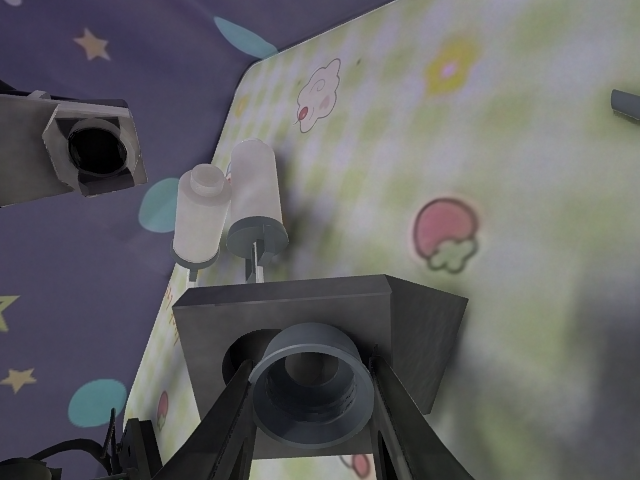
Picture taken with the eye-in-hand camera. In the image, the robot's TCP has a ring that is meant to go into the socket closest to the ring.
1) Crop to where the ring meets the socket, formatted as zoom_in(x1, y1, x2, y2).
zoom_in(120, 170, 430, 480)
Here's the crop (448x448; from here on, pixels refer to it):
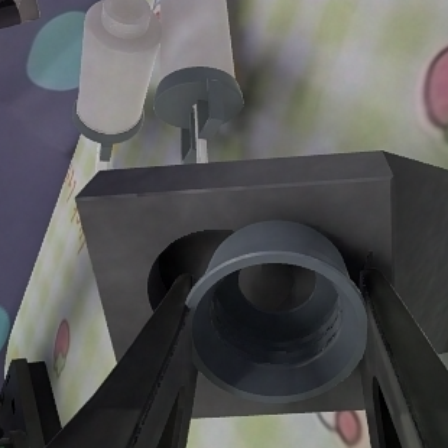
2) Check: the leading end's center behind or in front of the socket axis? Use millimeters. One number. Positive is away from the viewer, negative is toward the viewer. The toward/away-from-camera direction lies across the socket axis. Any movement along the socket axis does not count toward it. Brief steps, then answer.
Leading end at [277, 278], socket at [222, 293]
Gap along the axis ≈ 1.3 mm
Pushed straight in, it lands at [277, 275]
Its miss has a component of 25.5 px toward the viewer
Scale that way ≈ 3.64 px/mm
Offset = 25.5 / 3.64 = 7.0 mm
=> -7.0
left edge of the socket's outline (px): [147, 284]
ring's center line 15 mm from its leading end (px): [275, 332]
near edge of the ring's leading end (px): [286, 218]
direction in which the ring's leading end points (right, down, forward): [0.00, -0.30, 0.95]
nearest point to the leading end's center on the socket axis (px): [221, 298]
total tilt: 1 degree
